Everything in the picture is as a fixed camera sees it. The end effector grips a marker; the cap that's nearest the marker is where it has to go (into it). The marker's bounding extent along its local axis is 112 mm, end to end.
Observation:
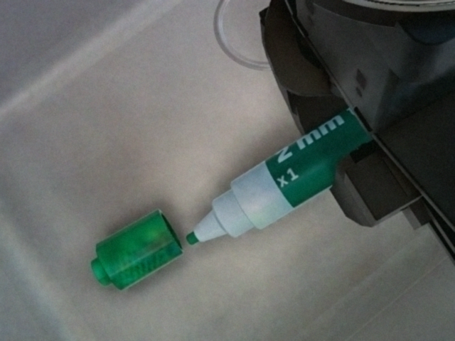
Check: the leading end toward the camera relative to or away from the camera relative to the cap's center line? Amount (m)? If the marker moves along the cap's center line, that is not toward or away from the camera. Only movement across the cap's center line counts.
Unclear from this view: probably between 0.0130 m toward and 0.0030 m away. A closer look or another angle would help.

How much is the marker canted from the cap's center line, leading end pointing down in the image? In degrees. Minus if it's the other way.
1

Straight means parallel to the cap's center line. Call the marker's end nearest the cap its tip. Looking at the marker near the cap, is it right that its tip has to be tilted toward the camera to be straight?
Yes

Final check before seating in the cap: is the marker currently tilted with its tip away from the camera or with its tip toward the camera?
It is tilted with its tip 15° away from the camera.

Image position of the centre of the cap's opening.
[171, 231]

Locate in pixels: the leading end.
[188, 240]

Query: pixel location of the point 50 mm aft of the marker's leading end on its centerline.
[324, 157]

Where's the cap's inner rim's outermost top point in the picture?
[161, 212]

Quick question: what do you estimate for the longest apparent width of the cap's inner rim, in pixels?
43 px

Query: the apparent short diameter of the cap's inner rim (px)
4 px

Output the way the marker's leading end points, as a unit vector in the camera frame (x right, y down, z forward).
[-0.83, 0.53, 0.20]

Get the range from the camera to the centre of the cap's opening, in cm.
17.0 cm

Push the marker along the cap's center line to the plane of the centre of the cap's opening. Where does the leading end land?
[179, 246]
